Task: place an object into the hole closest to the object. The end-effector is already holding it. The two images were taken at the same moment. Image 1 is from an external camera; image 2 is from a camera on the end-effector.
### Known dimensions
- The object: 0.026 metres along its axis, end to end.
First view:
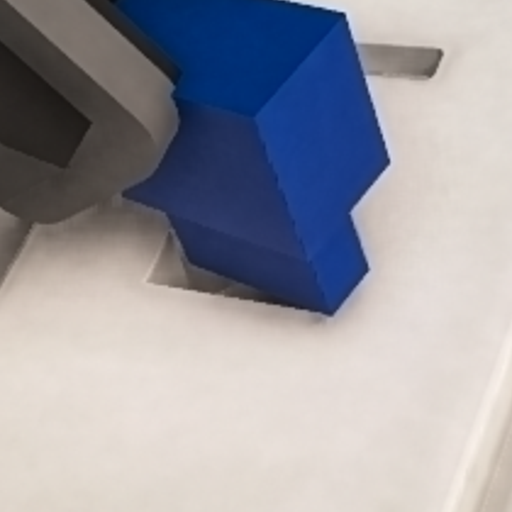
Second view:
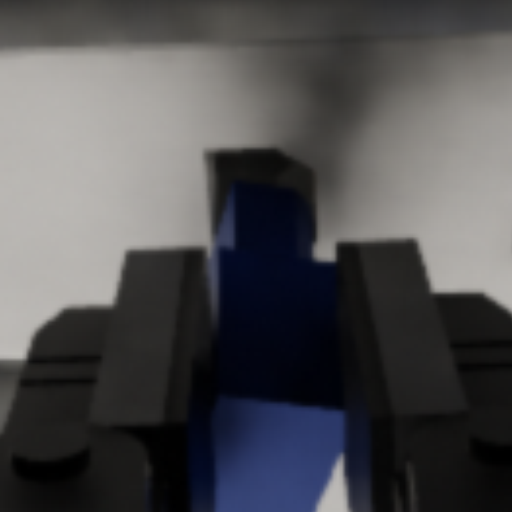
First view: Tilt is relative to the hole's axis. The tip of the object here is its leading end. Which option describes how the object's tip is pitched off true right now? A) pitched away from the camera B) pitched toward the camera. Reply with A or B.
B

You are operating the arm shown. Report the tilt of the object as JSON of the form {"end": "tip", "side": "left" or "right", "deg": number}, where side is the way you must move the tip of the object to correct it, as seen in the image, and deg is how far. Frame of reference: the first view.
{"end": "tip", "side": "left", "deg": 4}

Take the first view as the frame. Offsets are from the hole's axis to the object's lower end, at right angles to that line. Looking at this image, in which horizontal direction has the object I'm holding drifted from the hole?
To the right.

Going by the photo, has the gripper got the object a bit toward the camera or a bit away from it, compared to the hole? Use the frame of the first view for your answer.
A bit toward the camera, 3 mm.

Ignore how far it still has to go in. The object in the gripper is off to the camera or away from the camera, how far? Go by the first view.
To the camera, 3 mm.

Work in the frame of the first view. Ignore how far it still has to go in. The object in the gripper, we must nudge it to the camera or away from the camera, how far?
Away from the camera, 3 mm.
